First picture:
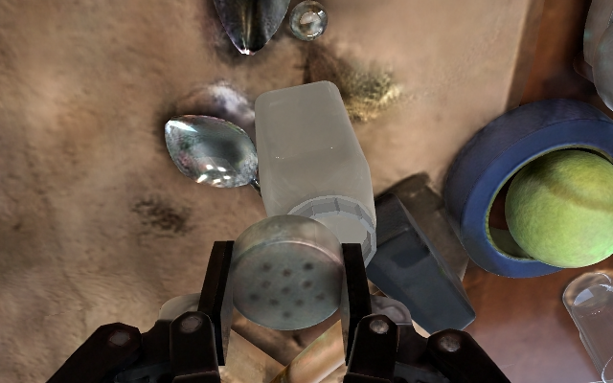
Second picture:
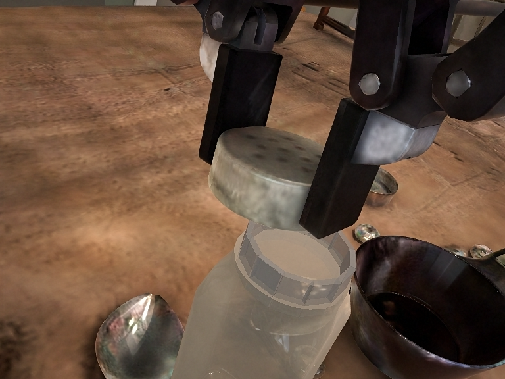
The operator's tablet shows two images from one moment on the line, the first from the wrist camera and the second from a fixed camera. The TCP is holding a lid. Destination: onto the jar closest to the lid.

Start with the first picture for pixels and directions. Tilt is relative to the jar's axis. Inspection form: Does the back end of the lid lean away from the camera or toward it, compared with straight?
The back end leans 5° toward the camera.
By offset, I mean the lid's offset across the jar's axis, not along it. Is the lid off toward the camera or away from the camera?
toward the camera
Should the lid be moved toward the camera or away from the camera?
away from the camera
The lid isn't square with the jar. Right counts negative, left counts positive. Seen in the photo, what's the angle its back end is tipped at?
5°
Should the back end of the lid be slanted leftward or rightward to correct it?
It should be slanted rightward.
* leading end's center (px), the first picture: (287, 260)
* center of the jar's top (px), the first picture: (330, 249)
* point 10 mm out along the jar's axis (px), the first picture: (335, 267)
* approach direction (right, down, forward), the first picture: [-0.12, -0.56, 0.82]
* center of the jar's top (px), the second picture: (302, 241)
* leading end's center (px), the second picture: (270, 196)
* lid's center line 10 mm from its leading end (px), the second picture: (279, 168)
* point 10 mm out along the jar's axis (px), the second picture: (313, 216)
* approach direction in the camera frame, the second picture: [-0.27, 0.79, 0.54]
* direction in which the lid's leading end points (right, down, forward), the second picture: [-0.26, 0.86, 0.44]
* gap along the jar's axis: 5 mm
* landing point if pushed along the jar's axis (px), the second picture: (266, 209)
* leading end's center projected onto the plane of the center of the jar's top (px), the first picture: (285, 250)
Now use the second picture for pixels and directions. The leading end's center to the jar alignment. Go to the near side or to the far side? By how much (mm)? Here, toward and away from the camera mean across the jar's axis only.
9 mm to the near side
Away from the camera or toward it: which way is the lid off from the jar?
away
